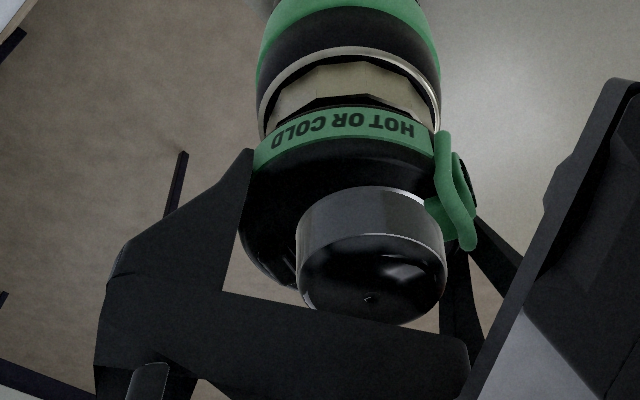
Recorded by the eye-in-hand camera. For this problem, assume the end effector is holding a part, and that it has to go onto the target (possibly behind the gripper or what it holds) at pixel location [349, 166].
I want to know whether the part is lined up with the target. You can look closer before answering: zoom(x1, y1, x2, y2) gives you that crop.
zoom(120, 0, 510, 390)
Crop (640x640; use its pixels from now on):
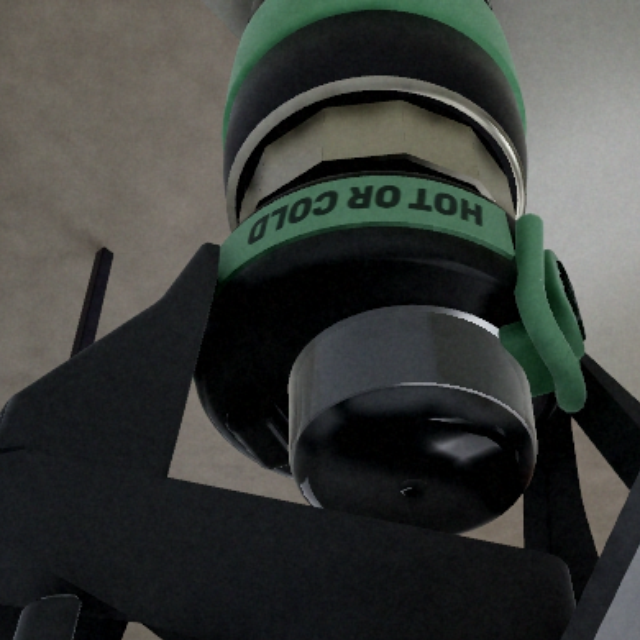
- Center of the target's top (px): (377, 273)
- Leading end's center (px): (376, 309)
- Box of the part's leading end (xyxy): [207, 168, 547, 416]
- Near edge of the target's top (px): (373, 153)
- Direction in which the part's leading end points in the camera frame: [0.02, -0.70, 0.71]
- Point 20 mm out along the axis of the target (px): (379, 335)
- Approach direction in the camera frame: [0.02, -0.71, 0.70]
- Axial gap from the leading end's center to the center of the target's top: 15.8 mm
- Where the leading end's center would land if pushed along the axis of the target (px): (374, 261)
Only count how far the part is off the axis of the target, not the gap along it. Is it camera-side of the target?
Yes.
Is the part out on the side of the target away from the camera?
No
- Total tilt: 0.5°
